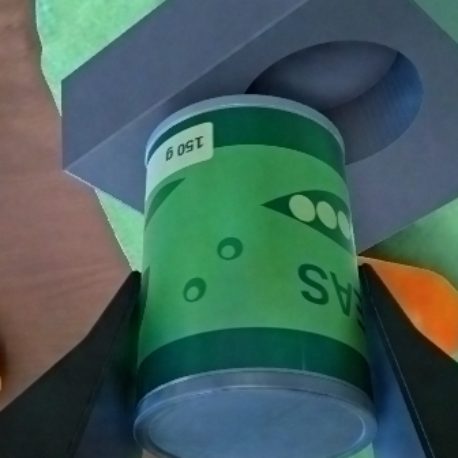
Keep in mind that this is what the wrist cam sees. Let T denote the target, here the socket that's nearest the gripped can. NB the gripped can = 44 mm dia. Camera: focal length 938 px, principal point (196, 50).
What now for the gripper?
Tilt the gripped can's rear end 8° right and 4° towards the camera, pivoting on its leading end. Shift the gripped can 22 mm right and 8 mm away from the camera. Then guide it straight in.
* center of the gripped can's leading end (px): (244, 155)
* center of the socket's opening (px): (330, 109)
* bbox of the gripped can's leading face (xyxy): [145, 93, 343, 207]
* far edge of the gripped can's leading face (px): (261, 206)
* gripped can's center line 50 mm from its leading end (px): (252, 375)
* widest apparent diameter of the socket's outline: 190 px
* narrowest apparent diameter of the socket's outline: 123 px
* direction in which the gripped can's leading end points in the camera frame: [0.00, -0.75, 0.66]
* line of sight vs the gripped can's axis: 55°
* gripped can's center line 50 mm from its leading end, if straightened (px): (285, 363)
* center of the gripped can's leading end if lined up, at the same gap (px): (343, 154)
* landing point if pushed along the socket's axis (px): (235, 108)
